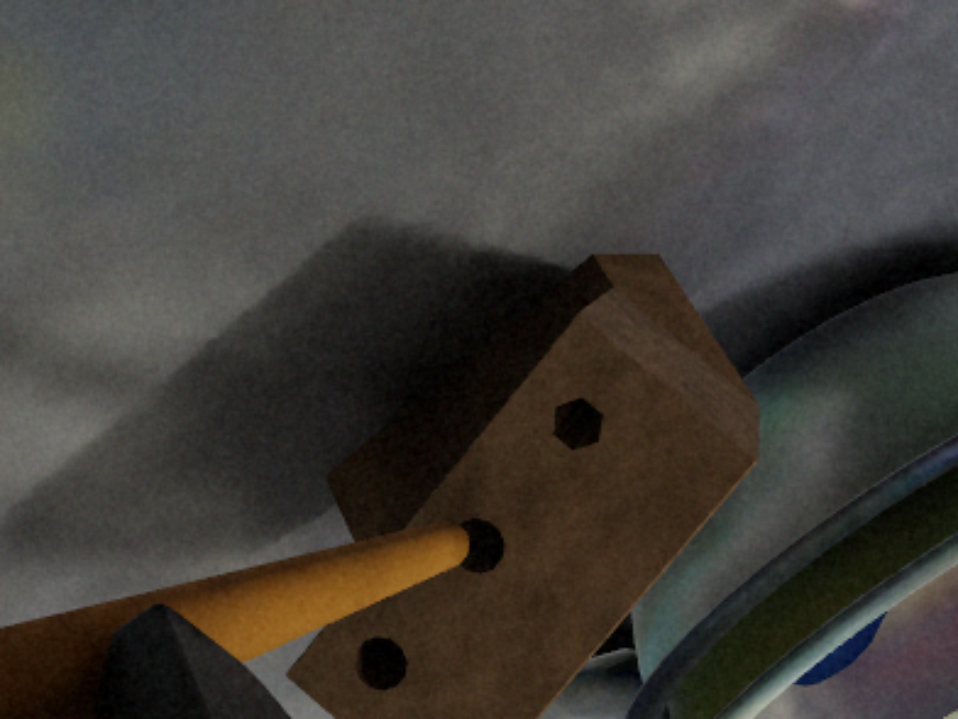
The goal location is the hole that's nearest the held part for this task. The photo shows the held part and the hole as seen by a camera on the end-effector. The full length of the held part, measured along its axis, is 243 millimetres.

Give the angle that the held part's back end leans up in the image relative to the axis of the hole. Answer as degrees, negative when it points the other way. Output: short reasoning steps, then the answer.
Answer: Leading end at x=449, y=543
50 mm back along its center line: x=362, y=573
If it were straight, that would be at x=355, y=652
The difference has a component of 77.7 px up in the image
At about 9.06 px/mm, that's 77.7 / 9.06 = 8.6 mm
Its back end leans asin(8.6 / 50) = 10° that way, so its leading end points down in the image
So: 10

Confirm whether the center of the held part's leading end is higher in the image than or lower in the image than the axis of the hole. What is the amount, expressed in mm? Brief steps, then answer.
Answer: Leading end at x=449, y=543, hole at x=477, y=545
Gap along the axis ≈ 3.2 mm
Pushed straight in, it lands at x=453, y=538
Its miss has a component of 6.8 px up in the image
Scale that way ≈ 6.91 px/mm
Offset = 6.8 / 6.91 = 1.0 mm
So: 1.0 mm higher

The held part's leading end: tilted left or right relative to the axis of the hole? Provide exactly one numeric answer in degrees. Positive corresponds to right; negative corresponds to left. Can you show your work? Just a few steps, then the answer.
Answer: Leading end at x=449, y=543
50 mm back along its center line: x=362, y=573
If it were straight, that would be at x=355, y=652
The difference has a component of 6.4 px right
At about 8.94 px/mm, that's 6.4 / 8.94 = 0.7 mm
Its back end leans asin(0.7 / 50) = 1° that way, so its leading end points left
So: -1
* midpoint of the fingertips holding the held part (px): x=121, y=679
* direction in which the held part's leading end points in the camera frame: [0.16, 0.11, 0.98]
